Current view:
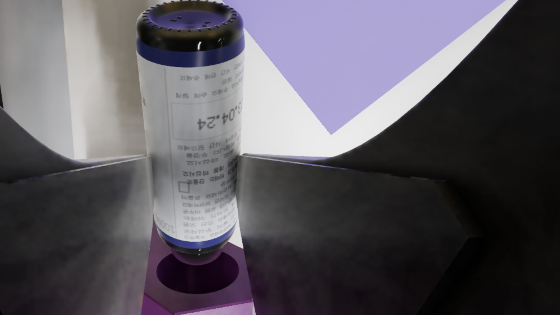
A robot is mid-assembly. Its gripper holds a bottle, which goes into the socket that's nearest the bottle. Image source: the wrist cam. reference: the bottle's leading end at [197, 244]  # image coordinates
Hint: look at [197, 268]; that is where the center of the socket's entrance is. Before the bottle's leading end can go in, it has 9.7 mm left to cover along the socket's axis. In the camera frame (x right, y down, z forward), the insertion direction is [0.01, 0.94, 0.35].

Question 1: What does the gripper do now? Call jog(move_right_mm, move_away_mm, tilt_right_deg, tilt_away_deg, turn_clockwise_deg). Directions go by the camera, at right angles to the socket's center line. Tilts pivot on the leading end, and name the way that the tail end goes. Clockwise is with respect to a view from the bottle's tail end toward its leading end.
jog(0.1, 1.9, 0, 16, 0)
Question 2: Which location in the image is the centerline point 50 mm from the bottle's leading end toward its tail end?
[192, 98]
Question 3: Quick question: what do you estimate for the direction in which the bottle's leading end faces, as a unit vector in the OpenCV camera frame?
[0.01, 0.80, 0.60]
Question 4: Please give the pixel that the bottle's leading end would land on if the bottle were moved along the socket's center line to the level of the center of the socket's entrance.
[197, 272]
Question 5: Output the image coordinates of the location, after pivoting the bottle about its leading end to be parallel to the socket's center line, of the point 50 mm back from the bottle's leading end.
[193, 80]
